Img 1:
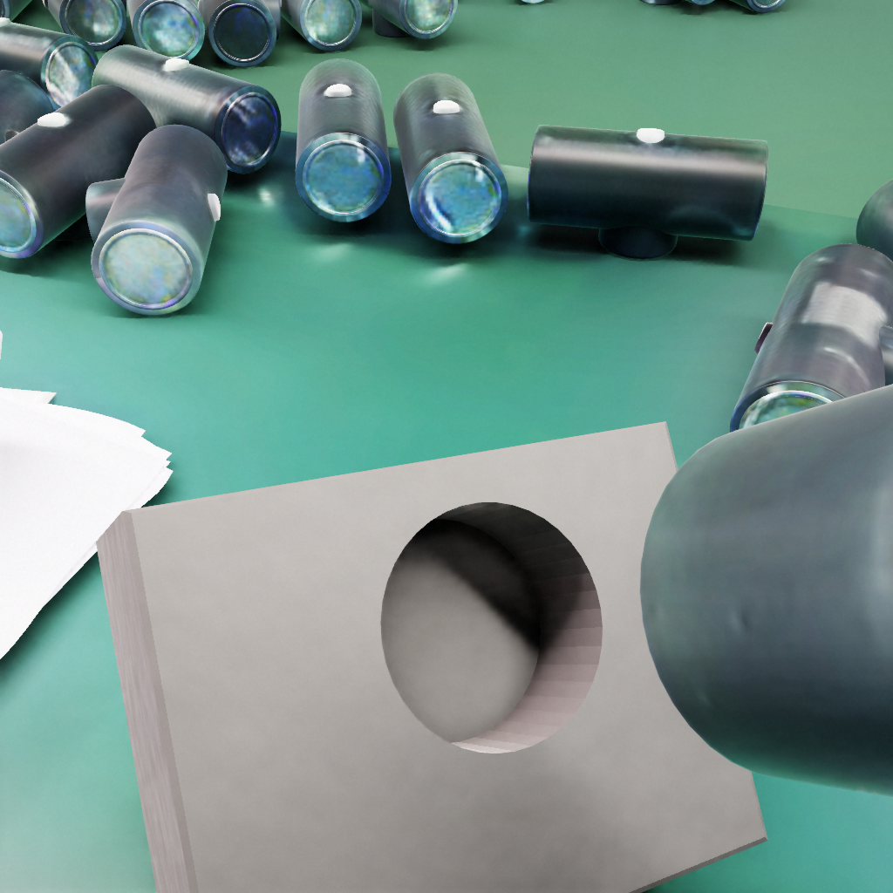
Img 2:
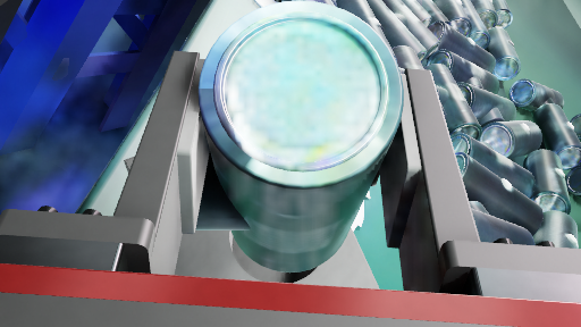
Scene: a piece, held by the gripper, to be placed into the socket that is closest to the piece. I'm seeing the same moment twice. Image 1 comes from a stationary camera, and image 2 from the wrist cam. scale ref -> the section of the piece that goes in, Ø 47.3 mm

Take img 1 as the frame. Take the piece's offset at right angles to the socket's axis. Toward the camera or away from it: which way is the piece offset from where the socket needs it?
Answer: Away
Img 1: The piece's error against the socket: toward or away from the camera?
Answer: Away
